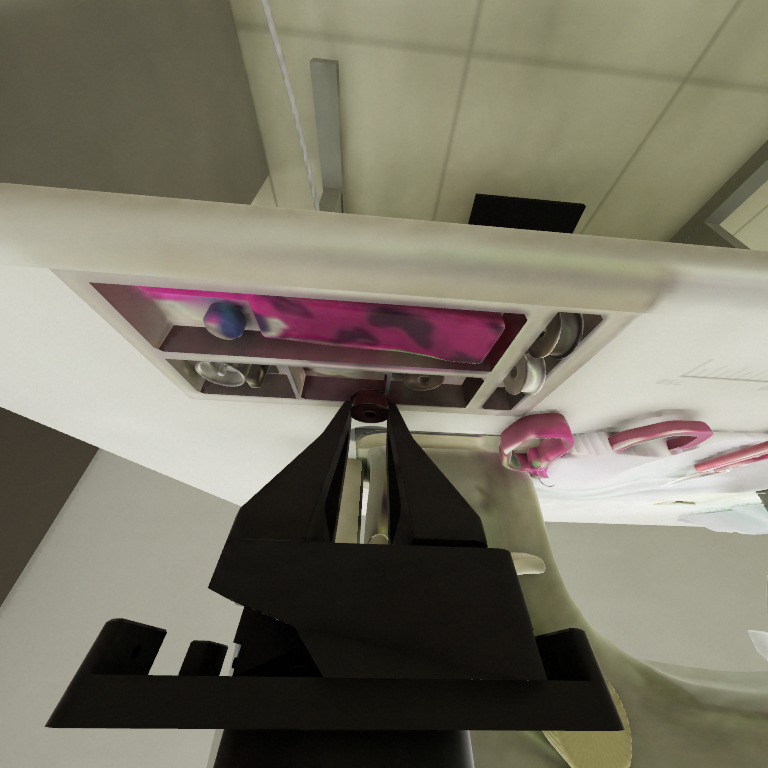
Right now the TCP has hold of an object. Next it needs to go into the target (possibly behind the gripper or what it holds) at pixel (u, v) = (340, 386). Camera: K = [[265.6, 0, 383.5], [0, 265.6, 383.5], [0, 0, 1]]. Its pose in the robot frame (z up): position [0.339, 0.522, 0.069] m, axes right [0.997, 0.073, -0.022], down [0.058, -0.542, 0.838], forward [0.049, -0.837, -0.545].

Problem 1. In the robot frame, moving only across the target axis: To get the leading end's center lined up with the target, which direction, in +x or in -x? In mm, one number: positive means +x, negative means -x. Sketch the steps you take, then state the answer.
Move right ≈ -15.7 mm, along [1.00, -0.06, 0.00]
Move away from the camera ≈ -9.0 mm, along [-0.06, -1.00, 0.00]
x: -15.7 × 1.0 + -9.0 × -0.06 = -15.2 mm
Final answer: -15.2
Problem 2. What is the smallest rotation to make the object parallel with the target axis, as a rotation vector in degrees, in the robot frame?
[1, 1, 0]
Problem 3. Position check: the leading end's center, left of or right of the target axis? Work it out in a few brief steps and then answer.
Leading end at (370, 399), target at (340, 386)
Gap along the axis ≈ 0.8 mm
Pushed straight in, it lands at (370, 398)
Its miss has a component of 31.2 px right
Scale that way ≈ 1.99 px/mm
Offset = 31.2 / 1.99 = 15.7 mm
Final answer: right
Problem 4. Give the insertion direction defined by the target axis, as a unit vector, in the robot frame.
[0.00, 0.00, -1.00]
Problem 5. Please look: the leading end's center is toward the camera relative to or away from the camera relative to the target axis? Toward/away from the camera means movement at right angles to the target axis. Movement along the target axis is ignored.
away
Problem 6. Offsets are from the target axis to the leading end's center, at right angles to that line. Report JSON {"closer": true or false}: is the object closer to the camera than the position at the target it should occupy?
{"closer": false}
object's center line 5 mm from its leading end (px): (370, 408)
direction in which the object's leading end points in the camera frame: [0.04, -0.83, 0.56]
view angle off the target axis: 58°
